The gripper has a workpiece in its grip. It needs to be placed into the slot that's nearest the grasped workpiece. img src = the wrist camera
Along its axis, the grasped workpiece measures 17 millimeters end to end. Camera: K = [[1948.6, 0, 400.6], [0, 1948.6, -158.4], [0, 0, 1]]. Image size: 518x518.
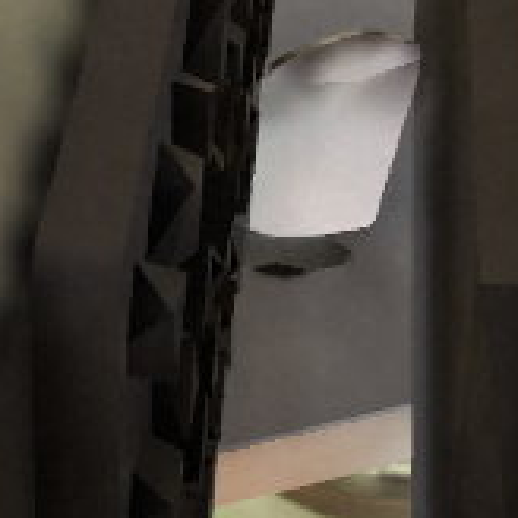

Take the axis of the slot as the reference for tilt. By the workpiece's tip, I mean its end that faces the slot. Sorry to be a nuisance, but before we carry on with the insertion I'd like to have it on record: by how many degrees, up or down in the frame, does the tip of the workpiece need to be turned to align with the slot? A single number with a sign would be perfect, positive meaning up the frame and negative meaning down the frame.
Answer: +13°

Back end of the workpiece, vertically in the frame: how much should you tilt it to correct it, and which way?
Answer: 13°, down

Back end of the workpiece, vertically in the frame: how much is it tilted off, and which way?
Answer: 13°, up

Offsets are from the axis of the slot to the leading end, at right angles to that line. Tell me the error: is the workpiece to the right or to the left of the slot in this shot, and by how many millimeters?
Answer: To the left, 2.6 millimeters

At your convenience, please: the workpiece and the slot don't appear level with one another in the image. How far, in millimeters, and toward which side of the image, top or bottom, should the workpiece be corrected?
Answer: Toward the top, 6.2 mm

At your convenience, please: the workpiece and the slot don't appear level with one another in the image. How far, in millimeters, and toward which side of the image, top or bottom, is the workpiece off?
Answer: Toward the bottom, 6.2 mm

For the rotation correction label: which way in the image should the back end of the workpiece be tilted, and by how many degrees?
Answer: Left, 2°

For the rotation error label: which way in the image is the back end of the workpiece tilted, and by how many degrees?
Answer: Right, 2°
